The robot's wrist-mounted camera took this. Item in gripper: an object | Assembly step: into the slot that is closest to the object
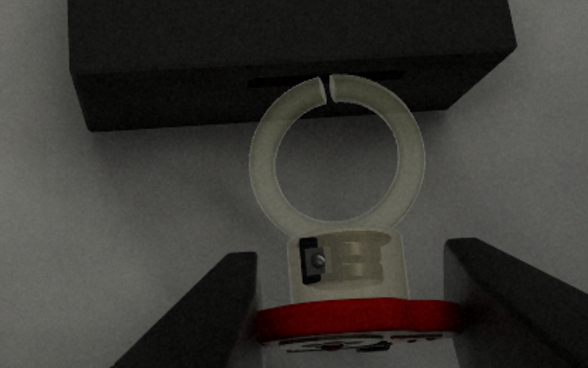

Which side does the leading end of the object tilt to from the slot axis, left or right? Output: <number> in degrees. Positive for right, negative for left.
1
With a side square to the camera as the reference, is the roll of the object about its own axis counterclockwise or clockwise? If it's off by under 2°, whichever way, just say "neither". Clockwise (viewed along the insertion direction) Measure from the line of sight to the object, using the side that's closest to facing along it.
counterclockwise
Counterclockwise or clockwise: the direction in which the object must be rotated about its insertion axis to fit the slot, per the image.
clockwise
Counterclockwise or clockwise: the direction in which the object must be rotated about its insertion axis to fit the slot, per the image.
clockwise
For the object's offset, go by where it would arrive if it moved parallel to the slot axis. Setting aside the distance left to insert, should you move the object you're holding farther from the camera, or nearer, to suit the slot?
Farther
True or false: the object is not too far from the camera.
True
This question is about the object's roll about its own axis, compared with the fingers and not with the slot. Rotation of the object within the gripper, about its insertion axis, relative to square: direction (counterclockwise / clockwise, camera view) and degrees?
counterclockwise, 14°
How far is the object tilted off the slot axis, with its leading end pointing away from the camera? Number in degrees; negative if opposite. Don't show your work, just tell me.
4
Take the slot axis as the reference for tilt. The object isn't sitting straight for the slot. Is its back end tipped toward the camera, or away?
Toward
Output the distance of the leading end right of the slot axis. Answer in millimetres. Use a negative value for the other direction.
-0.1
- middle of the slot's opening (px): [327, 78]
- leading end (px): [326, 78]
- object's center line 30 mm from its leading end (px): [350, 307]
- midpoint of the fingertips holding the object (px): [343, 283]
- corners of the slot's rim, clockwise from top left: [249, 78], [408, 69], [400, 79], [246, 88]
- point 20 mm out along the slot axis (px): [344, 214]
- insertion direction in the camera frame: [-0.09, -0.95, 0.30]
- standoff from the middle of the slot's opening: 3.1 mm
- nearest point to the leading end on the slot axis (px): [330, 98]
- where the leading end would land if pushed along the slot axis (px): [323, 57]
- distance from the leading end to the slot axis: 9.8 mm
